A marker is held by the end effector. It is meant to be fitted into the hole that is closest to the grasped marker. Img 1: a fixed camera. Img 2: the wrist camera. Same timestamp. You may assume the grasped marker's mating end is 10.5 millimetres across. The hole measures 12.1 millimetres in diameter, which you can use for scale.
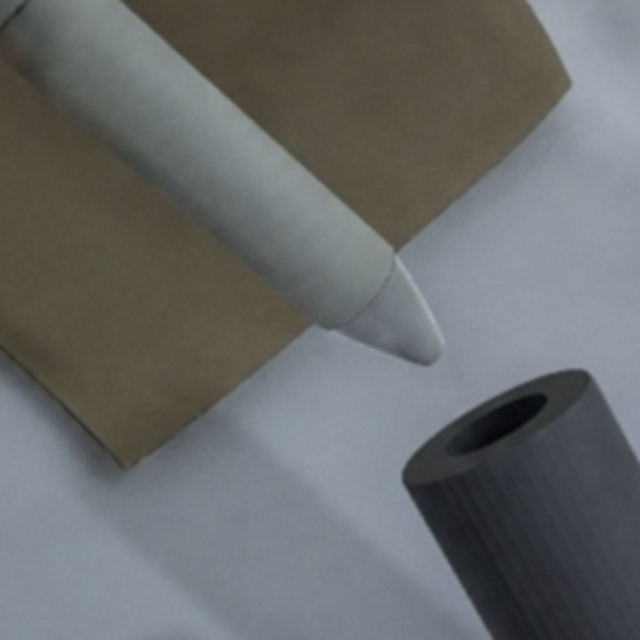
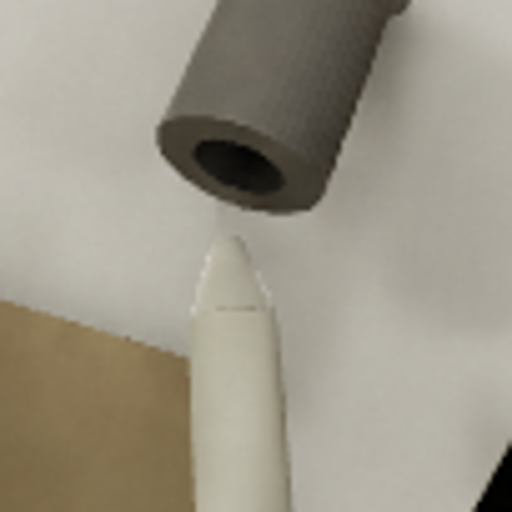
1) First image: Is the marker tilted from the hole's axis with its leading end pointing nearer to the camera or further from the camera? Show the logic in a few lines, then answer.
If it were straight, the marker would be seen about 79° from end-on
It's seen about 64° from end-on
Its tail end leans 79 - 64 = 15° nearer to the camera, so its leading end points further from the camera
Answer: Further
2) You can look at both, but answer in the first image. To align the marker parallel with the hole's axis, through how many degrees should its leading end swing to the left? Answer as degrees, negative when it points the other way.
18
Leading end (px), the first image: [434, 355]
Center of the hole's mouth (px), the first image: [495, 424]
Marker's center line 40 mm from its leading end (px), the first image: [128, 88]
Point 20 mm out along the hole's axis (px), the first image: [400, 254]
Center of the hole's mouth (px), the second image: [238, 167]
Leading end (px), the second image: [228, 240]
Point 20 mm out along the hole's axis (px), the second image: [178, 306]
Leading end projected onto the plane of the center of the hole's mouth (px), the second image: [255, 174]
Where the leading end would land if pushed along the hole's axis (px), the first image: [479, 436]
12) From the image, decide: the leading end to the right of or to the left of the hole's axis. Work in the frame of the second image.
Right
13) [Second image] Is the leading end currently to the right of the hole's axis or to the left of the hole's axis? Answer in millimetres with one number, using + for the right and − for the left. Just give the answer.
2.3
